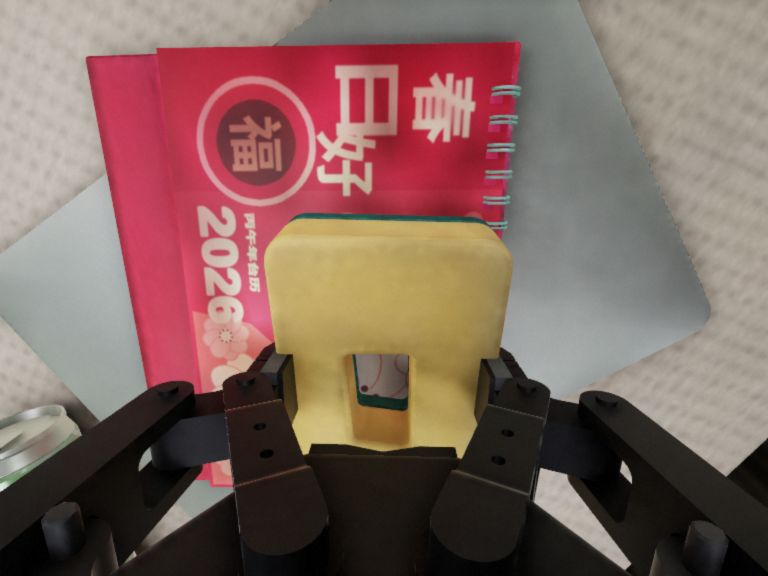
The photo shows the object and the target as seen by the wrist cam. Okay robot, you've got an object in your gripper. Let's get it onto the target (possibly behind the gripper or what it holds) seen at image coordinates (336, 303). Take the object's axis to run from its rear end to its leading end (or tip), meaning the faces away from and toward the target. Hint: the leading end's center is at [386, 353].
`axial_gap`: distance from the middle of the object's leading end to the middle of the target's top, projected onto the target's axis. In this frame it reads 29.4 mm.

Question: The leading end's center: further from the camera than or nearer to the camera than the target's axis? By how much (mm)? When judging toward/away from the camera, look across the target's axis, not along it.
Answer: further, 4 mm

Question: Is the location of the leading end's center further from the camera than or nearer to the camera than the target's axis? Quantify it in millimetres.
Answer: further, 4 mm

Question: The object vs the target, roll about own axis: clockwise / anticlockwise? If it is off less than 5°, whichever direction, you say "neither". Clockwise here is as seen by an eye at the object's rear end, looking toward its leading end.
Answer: neither

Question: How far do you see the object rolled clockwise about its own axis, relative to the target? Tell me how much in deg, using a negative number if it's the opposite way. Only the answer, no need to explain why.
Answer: 1

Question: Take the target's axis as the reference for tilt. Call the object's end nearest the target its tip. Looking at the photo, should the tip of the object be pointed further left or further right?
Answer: It should be pointed further right.

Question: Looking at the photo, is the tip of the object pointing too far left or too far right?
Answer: It's pointing too far left.

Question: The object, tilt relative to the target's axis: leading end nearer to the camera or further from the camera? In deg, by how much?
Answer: nearer, 7°

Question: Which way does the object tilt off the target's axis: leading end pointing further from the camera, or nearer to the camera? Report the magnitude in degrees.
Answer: nearer, 7°
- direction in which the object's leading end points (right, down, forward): [0.02, -0.41, 0.91]
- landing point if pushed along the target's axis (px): [388, 325]
